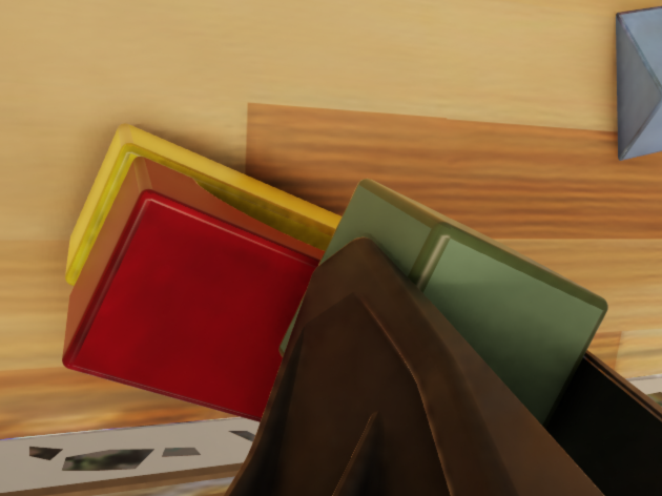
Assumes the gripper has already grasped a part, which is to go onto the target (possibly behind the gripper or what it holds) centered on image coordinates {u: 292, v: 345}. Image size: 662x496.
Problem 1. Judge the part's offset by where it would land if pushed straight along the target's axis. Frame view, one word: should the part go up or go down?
down

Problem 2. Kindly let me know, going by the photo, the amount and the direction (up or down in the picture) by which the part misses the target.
Up, 9 mm

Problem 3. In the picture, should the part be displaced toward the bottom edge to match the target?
Yes

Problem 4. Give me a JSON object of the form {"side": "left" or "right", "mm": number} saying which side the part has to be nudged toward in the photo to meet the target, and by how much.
{"side": "left", "mm": 15}

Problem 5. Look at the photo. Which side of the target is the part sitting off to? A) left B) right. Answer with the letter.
B

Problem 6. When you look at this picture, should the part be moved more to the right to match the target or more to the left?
left
